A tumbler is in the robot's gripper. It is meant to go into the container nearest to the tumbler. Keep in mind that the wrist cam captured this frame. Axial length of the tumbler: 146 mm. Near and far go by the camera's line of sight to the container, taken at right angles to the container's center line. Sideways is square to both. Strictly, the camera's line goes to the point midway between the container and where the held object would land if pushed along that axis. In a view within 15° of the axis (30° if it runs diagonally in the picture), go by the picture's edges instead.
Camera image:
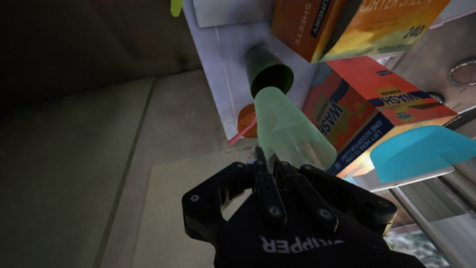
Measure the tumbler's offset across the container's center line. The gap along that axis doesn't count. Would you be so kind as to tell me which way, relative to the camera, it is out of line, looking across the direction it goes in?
Away from the camera
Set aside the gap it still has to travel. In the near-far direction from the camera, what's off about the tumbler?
It's too far from the camera.
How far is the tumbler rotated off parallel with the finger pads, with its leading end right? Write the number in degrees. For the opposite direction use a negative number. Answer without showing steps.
-5
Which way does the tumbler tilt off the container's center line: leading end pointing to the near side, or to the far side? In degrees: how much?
12 degrees to the far side
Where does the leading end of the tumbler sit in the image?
(268, 100)
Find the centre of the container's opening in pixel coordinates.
(272, 85)
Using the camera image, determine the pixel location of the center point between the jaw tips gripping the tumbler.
(263, 154)
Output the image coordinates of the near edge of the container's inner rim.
(263, 69)
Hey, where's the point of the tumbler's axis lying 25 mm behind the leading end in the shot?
(271, 107)
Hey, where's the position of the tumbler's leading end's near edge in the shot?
(262, 88)
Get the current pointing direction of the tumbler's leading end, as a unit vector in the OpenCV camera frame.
[-0.07, -0.67, 0.74]
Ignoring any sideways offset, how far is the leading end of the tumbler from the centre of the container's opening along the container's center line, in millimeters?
Can't tell exactly at this size: about 0 to 15 mm. A closer look would settle it.
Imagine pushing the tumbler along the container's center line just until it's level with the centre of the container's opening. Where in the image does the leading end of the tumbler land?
(267, 97)
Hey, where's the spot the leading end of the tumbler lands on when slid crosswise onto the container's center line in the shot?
(273, 88)
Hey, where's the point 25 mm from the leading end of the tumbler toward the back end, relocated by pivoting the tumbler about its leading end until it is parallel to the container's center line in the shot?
(272, 109)
